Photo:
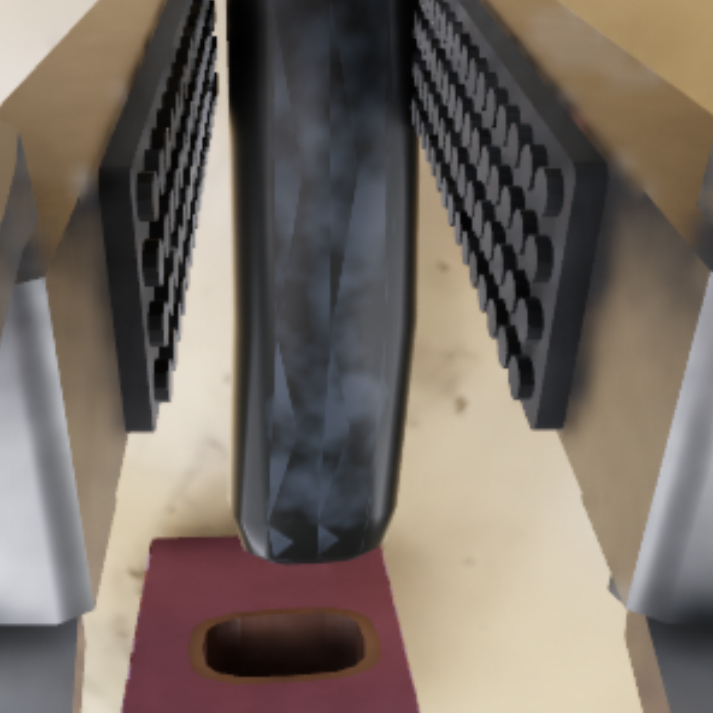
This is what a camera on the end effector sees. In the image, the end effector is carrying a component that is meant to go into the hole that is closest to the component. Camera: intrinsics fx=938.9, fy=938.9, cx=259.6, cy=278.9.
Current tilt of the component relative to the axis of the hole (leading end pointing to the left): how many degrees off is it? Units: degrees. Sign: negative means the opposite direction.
1
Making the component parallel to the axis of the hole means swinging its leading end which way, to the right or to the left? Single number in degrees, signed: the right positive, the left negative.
1
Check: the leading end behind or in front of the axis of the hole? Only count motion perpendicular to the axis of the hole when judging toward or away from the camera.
in front
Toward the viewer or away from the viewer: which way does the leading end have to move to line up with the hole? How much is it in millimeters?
3.3 mm away
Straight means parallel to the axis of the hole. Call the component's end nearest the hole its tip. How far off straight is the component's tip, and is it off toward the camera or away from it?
5°, away from the camera
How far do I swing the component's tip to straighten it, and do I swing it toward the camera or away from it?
5°, toward the camera
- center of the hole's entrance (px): (283, 643)
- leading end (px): (311, 548)
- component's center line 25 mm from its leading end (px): (312, 409)
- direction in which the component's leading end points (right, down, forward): [0.01, 0.93, 0.38]
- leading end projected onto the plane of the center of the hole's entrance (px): (312, 657)
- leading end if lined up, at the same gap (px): (281, 536)
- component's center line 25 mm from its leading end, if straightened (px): (310, 403)
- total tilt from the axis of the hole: 5 degrees
